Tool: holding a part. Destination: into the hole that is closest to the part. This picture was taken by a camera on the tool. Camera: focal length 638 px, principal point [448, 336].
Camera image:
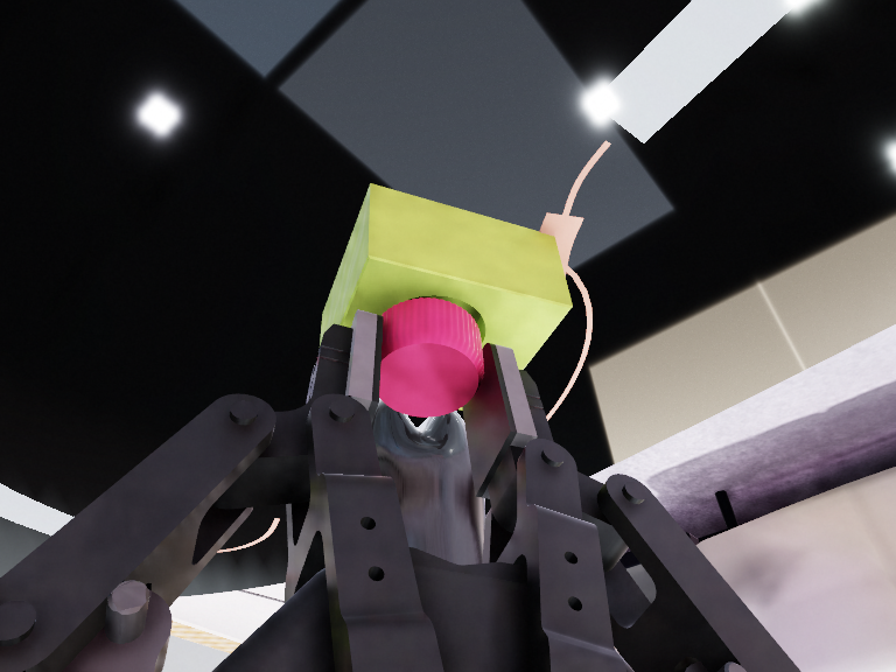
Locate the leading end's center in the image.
[425, 340]
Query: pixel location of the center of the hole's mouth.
[431, 334]
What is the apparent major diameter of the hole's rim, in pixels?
110 px
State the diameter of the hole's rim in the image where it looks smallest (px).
71 px
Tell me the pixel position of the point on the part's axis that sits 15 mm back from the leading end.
[426, 379]
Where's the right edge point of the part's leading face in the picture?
[480, 338]
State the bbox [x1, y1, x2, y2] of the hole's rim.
[375, 295, 485, 367]
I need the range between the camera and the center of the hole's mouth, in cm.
18.4 cm
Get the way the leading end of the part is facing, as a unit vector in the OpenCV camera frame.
[-0.03, -0.66, 0.75]
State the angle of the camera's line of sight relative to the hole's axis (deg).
49.2°
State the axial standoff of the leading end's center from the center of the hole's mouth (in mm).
6.5 mm
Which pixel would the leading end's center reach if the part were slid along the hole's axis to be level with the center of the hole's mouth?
[425, 323]
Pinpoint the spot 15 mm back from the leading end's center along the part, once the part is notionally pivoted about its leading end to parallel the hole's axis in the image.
[428, 384]
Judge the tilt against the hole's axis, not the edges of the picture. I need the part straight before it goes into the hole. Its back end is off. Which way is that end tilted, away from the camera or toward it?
Toward the camera.
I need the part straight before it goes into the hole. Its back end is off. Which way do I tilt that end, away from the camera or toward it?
Away from the camera.
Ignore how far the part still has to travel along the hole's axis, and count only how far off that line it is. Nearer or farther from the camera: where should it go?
farther
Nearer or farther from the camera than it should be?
nearer
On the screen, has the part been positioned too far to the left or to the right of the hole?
It has been positioned too far to the left.
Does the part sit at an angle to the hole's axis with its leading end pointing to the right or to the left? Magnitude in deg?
right, 1.5°
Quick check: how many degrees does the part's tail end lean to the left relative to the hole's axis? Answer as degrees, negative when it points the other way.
+1.5
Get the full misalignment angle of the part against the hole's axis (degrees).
8.3°
